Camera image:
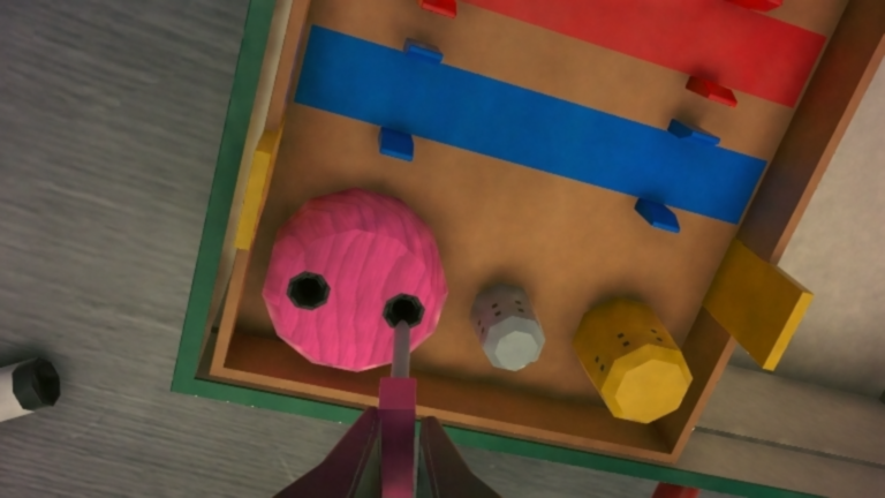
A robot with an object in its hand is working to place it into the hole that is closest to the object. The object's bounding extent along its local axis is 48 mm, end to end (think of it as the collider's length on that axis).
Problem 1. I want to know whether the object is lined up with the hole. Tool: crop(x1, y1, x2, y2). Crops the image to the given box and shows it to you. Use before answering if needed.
crop(340, 300, 460, 420)
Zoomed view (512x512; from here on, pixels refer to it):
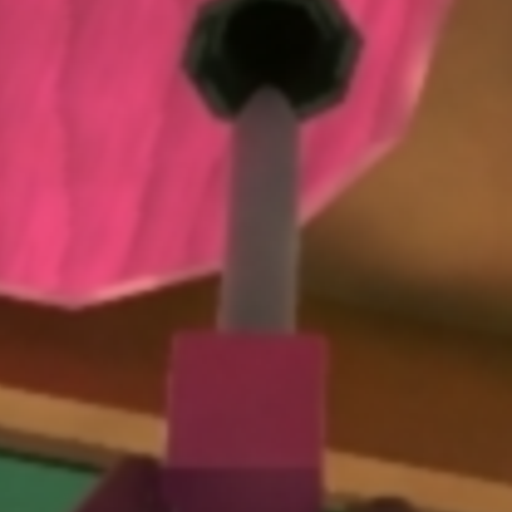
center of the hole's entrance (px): (272, 53)
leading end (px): (268, 96)
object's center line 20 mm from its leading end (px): (258, 297)
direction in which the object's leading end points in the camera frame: [-0.02, -0.44, 0.90]
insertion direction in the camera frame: [-0.11, -0.39, 0.91]
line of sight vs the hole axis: 28 deg
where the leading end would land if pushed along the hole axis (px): (267, 88)
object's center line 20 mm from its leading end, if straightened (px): (293, 279)

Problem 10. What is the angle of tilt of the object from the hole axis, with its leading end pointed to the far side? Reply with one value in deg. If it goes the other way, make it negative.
-2

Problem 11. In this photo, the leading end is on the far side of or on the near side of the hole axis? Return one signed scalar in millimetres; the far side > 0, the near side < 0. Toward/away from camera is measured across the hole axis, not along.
2.3

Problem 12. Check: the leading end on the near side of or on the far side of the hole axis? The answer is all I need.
far side

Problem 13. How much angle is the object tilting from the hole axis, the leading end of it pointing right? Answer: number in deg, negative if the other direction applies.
6
